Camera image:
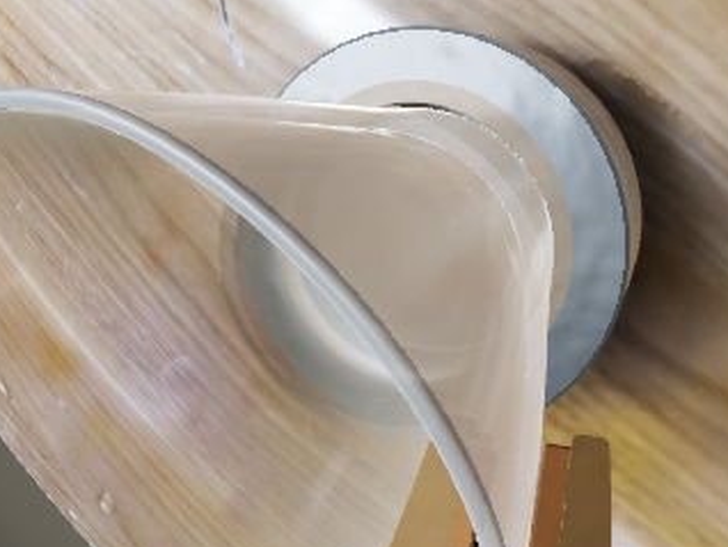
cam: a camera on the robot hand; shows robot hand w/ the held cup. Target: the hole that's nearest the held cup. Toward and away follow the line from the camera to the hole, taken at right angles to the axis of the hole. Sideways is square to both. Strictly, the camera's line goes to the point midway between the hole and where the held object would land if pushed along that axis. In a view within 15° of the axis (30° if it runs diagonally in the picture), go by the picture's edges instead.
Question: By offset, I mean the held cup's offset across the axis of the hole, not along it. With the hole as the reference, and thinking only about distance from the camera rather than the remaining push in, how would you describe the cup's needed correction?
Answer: Further from the camera
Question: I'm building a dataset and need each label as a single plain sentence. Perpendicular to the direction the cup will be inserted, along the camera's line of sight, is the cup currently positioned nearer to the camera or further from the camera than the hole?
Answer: It is positioned nearer to the camera.
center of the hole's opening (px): (412, 242)
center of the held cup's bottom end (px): (425, 237)
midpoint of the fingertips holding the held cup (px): (516, 463)
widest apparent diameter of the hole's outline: 276 px
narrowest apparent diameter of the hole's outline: 251 px
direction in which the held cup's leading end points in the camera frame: [0.38, -0.22, 0.90]
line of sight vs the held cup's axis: 27 deg
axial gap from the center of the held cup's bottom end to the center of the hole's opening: 15.6 mm
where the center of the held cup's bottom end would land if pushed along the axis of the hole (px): (447, 224)
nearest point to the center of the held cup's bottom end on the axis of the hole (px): (387, 255)
